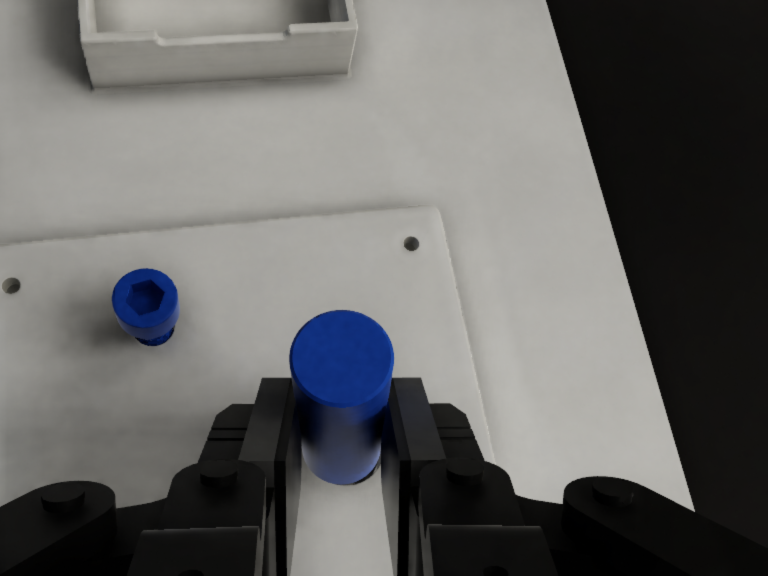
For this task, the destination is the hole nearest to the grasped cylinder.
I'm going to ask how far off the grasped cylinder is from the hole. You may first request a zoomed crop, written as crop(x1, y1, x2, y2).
crop(190, 310, 450, 570)
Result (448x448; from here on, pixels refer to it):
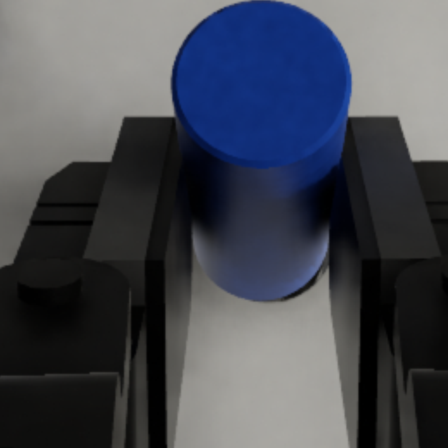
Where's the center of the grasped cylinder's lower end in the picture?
(261, 234)
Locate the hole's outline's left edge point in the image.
(198, 230)
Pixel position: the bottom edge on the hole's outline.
(266, 302)
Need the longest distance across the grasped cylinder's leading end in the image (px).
136
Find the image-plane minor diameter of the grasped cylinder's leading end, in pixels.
132
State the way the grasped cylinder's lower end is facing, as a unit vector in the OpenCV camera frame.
[-0.04, 0.44, 0.90]
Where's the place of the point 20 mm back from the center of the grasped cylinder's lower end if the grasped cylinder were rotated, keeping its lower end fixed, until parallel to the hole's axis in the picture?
(282, 199)
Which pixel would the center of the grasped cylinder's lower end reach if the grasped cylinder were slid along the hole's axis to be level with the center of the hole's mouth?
(251, 249)
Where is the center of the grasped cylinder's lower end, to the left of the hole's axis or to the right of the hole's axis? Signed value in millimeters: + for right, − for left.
-2.0
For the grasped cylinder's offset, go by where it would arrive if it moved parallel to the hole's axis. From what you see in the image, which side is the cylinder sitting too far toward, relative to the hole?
The left
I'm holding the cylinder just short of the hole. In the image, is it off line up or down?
down
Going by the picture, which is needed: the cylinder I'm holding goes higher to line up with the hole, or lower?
higher
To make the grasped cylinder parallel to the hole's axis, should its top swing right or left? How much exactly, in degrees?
7 degrees right
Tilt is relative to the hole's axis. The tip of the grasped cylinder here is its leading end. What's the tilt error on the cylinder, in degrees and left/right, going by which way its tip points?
7° right
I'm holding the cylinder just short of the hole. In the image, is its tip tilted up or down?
Down
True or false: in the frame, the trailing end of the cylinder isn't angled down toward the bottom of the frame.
True
